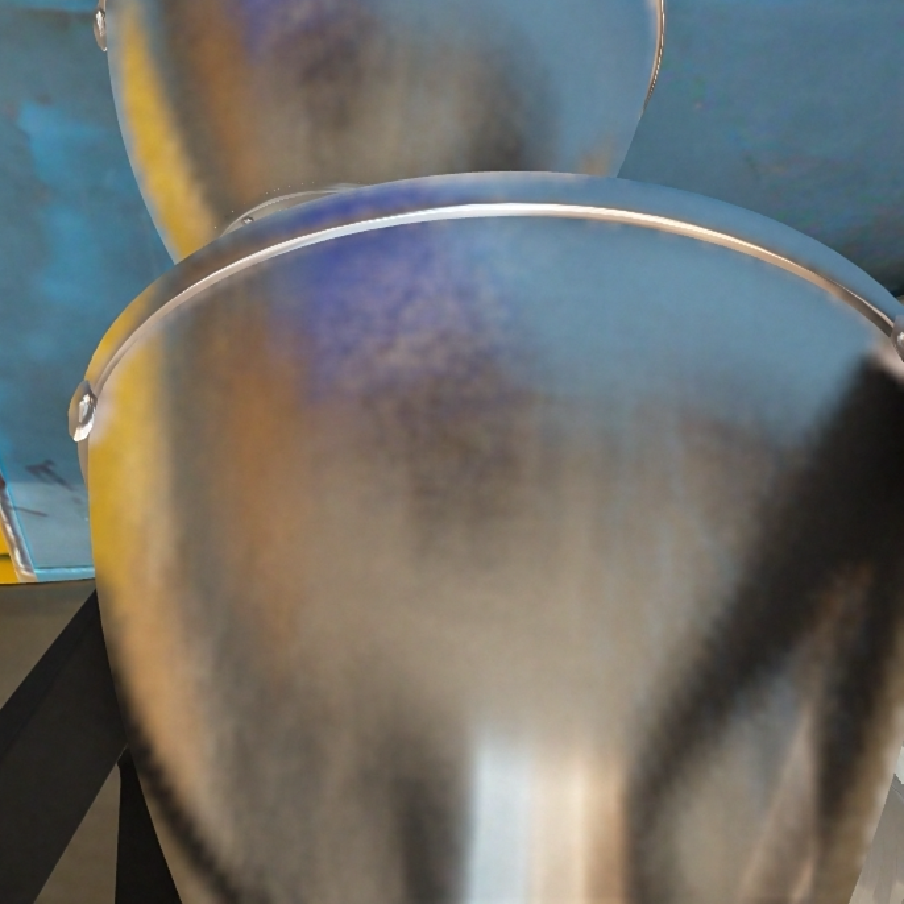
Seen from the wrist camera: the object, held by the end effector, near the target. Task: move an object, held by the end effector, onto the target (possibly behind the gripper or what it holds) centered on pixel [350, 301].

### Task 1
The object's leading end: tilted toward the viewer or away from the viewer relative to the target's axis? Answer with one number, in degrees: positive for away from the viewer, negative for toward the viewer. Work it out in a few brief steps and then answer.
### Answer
If it were straight, the object would be seen about 56° from end-on
It's seen about 57° from end-on
Its rear end leans 57 - 56 = 1° away from the viewer, so its leading end points toward the viewer
=> -1
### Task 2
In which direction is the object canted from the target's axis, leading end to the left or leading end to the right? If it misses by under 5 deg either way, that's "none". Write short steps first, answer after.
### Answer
Leading end at (501, 481)
30 mm back along its center line: (503, 838)
If it were straight, that would be at (496, 837)
The difference has a component of 6.9 px to the right
At about 14.19 px/mm, that's 6.9 / 14.19 = 0.5 mm
Its rear end leans asin(0.5 / 30) = 1° that way, so its leading end points to the left
=> none
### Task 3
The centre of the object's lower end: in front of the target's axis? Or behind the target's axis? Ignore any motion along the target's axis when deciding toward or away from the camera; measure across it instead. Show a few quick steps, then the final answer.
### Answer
Leading end at (501, 481), target at (350, 301)
Gap along the axis ≈ 27.0 mm
Pushed straight on, it lands at (504, 254)
Its miss has a component of 57.5 px toward the viewer
Scale that way ≈ 6.71 px/mm
Offset = 57.5 / 6.71 = 8.6 mm
=> in front
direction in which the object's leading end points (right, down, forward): [0.05, -0.80, 0.60]
